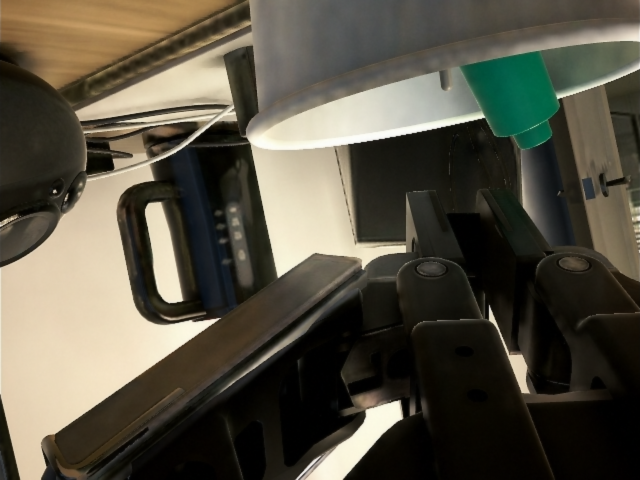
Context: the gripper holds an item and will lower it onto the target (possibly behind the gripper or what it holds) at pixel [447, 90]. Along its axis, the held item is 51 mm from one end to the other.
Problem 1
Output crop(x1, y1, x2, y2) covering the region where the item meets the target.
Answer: crop(350, 70, 570, 290)
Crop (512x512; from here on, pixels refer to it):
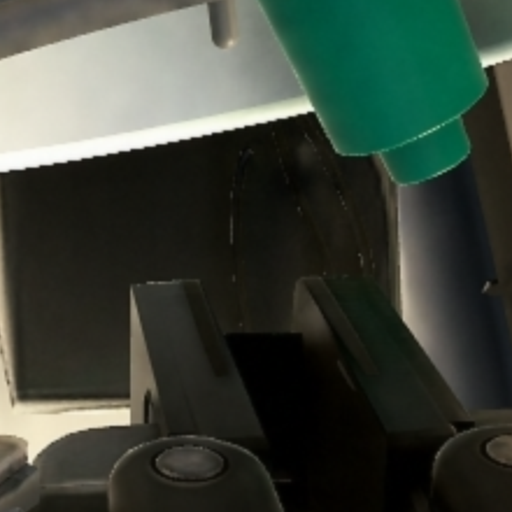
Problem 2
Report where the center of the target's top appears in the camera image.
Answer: (228, 47)
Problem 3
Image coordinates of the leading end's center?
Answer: (246, 333)
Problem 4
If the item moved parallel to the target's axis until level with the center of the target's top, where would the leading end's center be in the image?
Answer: (189, 64)
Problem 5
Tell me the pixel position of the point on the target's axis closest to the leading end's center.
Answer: (287, 326)
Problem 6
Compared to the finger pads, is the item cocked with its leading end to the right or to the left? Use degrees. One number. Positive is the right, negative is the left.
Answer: 0
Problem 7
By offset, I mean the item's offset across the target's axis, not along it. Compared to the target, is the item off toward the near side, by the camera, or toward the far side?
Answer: Toward the far side, 5.1 mm.
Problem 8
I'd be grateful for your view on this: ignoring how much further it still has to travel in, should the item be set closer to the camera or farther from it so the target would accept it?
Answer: closer
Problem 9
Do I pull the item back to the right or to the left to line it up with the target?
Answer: right
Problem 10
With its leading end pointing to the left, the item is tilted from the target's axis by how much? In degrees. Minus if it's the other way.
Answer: -10
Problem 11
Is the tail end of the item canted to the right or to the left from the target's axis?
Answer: Left
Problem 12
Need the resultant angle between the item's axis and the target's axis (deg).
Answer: 10
